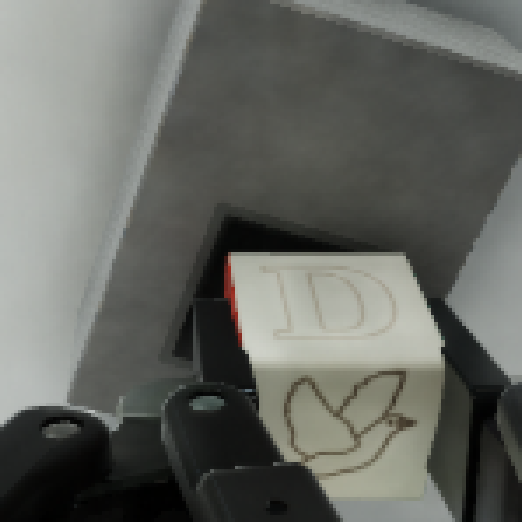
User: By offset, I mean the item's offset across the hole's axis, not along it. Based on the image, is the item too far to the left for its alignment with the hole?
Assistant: No

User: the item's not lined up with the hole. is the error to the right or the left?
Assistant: to the right

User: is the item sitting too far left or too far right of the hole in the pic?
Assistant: too far right

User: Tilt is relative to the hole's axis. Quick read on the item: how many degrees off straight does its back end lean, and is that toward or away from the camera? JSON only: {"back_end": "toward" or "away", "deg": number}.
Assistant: {"back_end": "away", "deg": 5}

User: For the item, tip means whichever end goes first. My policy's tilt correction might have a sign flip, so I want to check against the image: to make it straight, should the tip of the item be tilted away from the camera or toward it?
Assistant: The tip should be tilted away from the camera.

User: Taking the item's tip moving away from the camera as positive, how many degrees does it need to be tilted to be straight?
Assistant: 5°

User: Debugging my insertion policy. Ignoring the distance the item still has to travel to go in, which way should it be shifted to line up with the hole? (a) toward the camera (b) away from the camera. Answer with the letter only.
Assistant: a

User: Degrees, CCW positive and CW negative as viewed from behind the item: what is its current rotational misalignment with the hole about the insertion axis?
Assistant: 17°
